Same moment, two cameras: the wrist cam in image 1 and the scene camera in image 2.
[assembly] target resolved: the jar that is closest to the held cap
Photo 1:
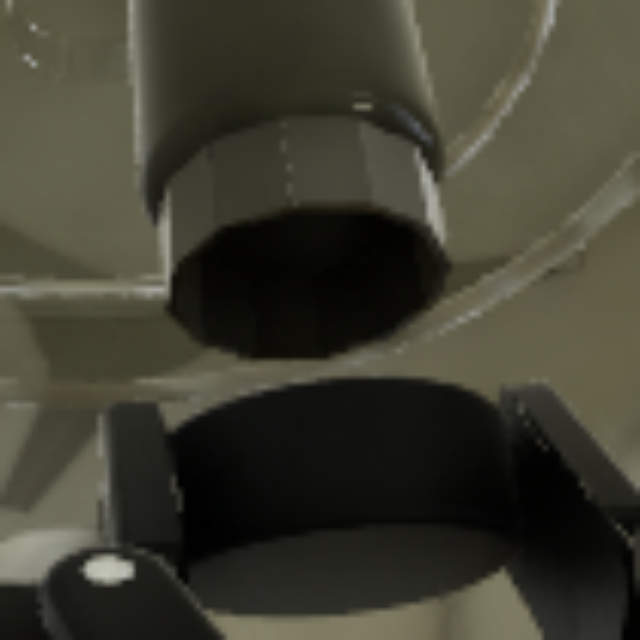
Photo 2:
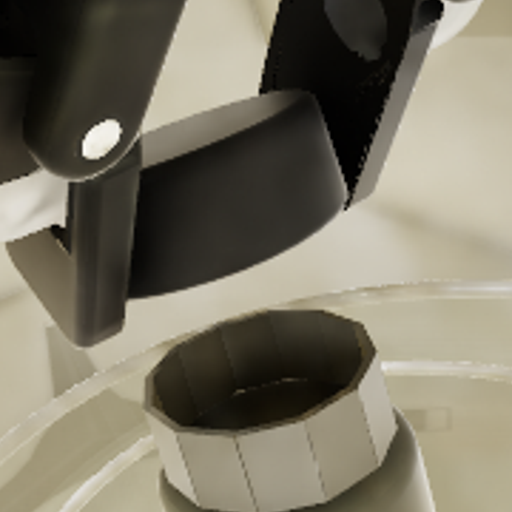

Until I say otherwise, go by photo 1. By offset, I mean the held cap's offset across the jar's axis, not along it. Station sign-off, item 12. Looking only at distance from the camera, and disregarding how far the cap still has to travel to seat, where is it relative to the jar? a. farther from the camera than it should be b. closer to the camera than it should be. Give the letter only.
a

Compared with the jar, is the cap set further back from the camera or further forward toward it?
Further back

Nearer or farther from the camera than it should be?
farther

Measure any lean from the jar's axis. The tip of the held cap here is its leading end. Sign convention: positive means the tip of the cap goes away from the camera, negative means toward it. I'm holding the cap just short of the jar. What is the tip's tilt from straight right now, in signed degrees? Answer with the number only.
-6

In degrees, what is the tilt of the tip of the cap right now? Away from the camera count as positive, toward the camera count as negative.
-6°

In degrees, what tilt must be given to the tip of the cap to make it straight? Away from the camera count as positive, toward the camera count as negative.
+6°
